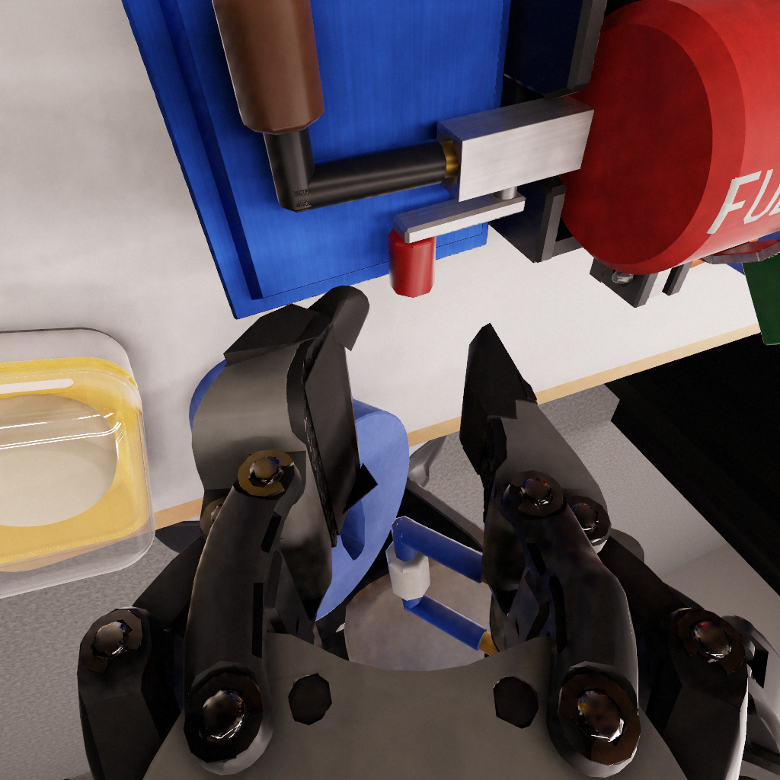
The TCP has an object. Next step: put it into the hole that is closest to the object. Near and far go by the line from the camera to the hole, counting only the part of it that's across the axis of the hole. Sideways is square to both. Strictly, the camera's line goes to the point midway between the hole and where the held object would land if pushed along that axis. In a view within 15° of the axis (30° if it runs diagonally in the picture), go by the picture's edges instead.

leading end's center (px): (392, 559)
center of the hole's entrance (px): (351, 517)
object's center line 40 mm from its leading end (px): (468, 600)
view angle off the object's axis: 69°
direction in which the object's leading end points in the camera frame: [-0.83, -0.29, 0.47]
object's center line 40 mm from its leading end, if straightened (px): (468, 600)
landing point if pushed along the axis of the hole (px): (333, 527)
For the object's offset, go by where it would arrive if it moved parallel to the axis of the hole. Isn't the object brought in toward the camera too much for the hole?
Yes
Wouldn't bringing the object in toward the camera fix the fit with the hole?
No
